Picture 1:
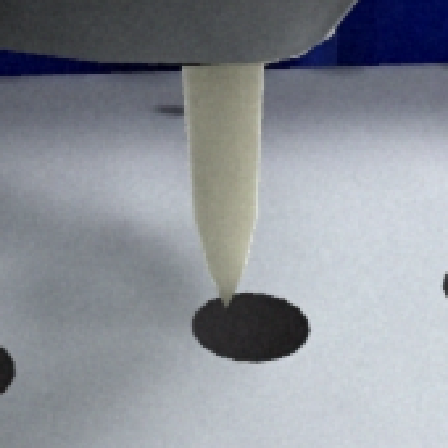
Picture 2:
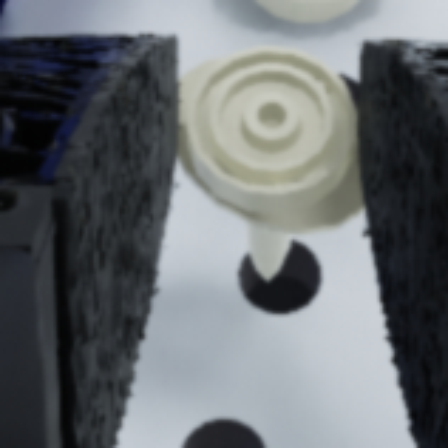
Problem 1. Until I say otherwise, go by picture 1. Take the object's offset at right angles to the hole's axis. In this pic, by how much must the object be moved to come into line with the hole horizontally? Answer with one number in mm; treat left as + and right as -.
-2.1 mm

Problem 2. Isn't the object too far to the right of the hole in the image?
No

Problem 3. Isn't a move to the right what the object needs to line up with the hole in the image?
Yes
